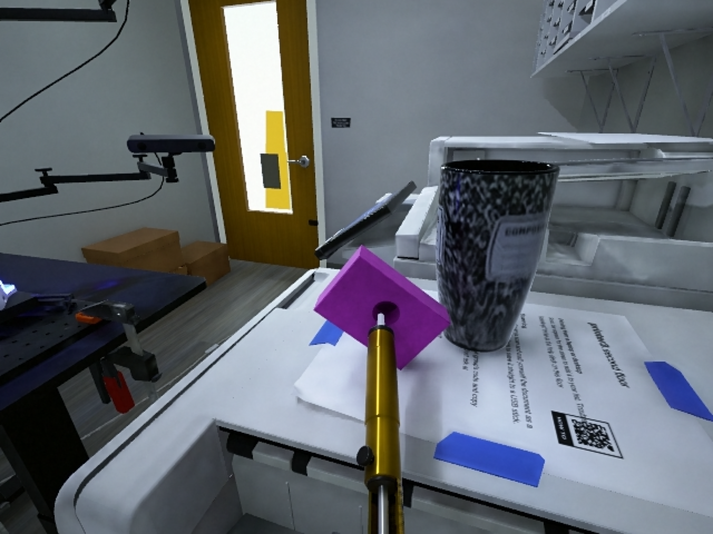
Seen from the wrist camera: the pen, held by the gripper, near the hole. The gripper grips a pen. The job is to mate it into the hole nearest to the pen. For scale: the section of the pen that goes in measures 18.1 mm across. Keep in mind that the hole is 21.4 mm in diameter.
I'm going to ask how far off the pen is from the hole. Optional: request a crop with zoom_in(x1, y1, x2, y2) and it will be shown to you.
zoom_in(310, 280, 430, 400)
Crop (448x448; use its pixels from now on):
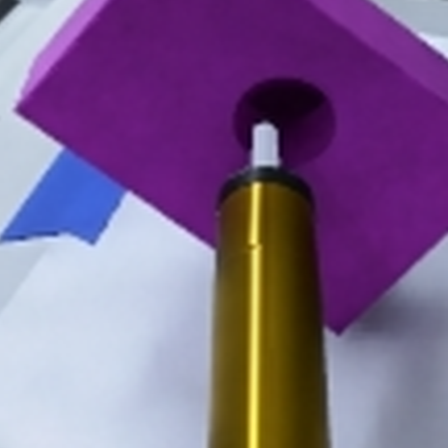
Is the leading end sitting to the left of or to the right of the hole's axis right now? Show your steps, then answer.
Leading end at (264, 132), hole at (284, 122)
Gap along the axis ≈ 3.1 mm
Pushed straight in, it lands at (265, 124)
Its miss has a component of 19.3 px to the left
Scale that way ≈ 4.83 px/mm
Offset = 19.3 / 4.83 = 4.0 mm
Answer: left
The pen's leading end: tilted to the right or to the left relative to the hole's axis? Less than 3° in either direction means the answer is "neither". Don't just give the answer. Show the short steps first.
Leading end at (264, 132)
50 mm back along its center line: (267, 322)
If it were straight, that would be at (258, 284)
The difference has a component of 9.1 px to the right
At about 5.83 px/mm, that's 9.1 / 5.83 = 1.6 mm
Its rear end leans asin(1.6 / 50) = 2° that way, so its leading end points to the left
Answer: neither
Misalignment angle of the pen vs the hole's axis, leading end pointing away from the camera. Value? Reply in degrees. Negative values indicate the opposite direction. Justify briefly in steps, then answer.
If it were straight, the pen would be seen about 31° from end-on
It's seen about 41° from end-on
Its rear end leans 41 - 31 = 10° further from the camera, so its leading end points nearer to the camera
Answer: -10
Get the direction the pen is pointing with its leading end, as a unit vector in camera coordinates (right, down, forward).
[0.05, -0.54, 0.84]
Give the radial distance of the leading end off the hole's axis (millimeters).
4.0 mm
